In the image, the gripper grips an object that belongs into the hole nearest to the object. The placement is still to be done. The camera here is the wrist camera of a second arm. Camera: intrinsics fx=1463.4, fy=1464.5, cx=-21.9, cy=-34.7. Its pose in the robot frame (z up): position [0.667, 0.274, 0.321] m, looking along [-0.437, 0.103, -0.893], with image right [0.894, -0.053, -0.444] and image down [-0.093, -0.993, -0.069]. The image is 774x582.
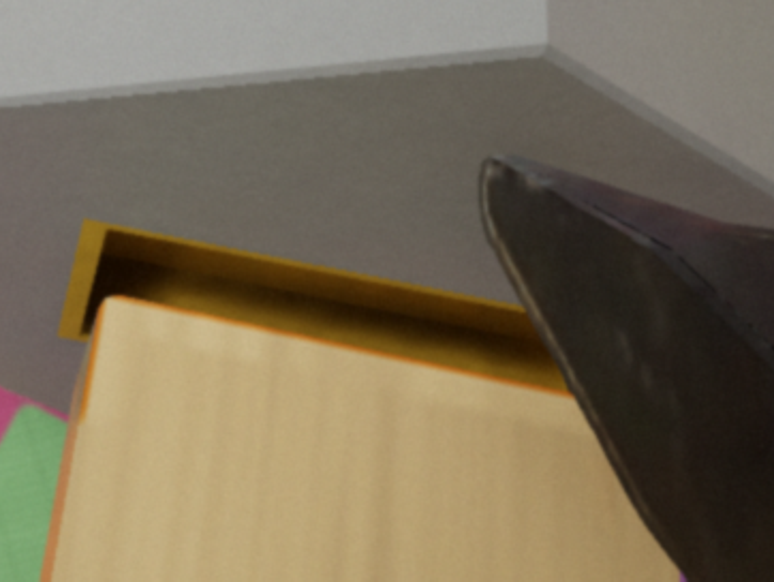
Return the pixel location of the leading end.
(348, 391)

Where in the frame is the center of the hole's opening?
(351, 339)

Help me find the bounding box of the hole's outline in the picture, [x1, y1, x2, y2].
[78, 228, 678, 437]

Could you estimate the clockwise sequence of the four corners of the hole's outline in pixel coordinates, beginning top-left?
(106, 228), (678, 343), (567, 437), (78, 336)

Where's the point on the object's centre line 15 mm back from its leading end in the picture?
(339, 497)

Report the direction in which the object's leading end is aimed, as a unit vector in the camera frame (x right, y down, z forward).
[0.21, -0.83, 0.52]

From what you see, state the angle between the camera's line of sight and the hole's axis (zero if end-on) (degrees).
66.9

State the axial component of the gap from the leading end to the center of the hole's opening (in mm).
8.3

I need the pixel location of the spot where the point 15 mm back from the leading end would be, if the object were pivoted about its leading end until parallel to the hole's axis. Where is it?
(342, 495)

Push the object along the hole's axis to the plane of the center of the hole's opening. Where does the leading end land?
(350, 337)

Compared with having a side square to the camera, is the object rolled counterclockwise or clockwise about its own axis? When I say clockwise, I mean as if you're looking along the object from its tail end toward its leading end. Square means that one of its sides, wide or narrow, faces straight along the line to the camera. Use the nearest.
Clockwise

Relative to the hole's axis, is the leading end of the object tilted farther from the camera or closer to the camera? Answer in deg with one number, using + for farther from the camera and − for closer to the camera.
-3.4

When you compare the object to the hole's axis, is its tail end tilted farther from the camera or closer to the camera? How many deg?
3.4° farther

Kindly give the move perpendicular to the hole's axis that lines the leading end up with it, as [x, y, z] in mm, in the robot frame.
[-0.1, -0.4, -0.6]

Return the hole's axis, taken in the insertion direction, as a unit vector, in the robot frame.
[0.00, 0.84, -0.54]

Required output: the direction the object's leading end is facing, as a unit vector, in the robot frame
[0.04, 0.87, -0.50]

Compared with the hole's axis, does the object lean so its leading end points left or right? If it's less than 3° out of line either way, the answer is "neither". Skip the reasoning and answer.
neither
